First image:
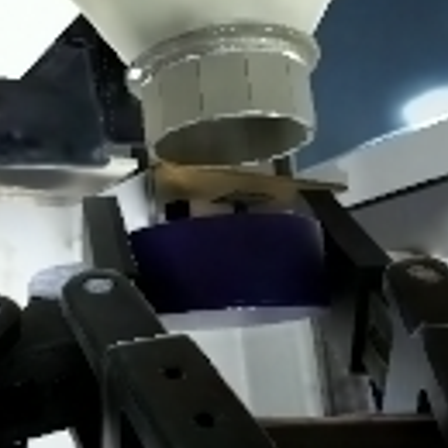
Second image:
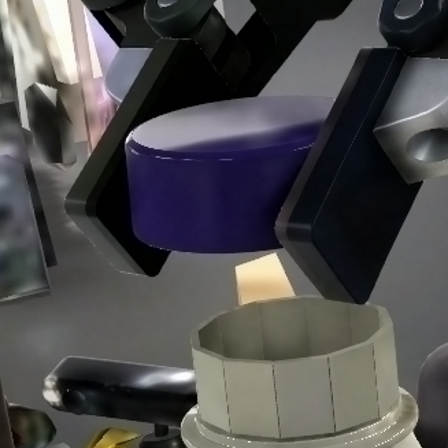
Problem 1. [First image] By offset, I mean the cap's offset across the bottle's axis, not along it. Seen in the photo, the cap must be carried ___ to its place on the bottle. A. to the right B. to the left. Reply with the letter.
A
